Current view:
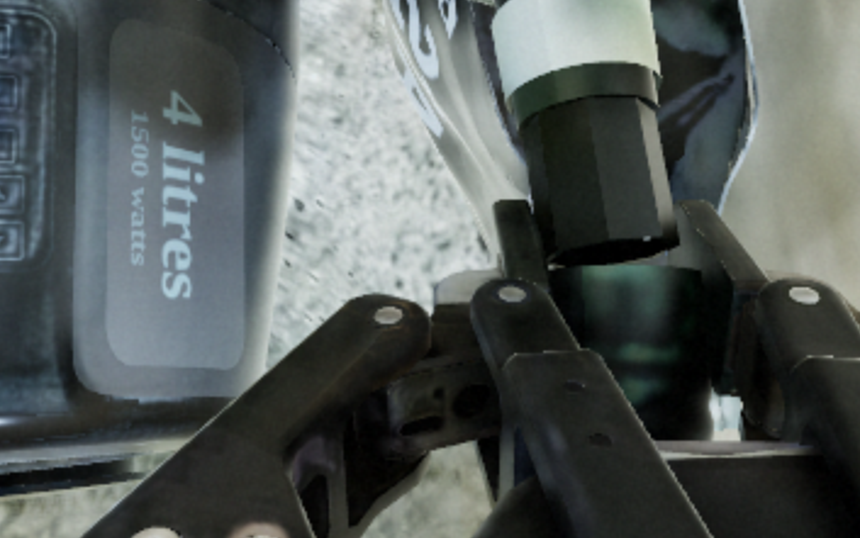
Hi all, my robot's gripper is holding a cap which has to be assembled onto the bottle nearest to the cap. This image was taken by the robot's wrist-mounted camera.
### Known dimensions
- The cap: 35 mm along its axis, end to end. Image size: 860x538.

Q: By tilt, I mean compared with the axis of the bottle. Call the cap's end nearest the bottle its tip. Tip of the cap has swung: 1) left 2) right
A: 2

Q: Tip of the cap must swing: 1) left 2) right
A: 1

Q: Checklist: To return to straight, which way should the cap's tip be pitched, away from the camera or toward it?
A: The tip should be pitched 3° away from the camera.
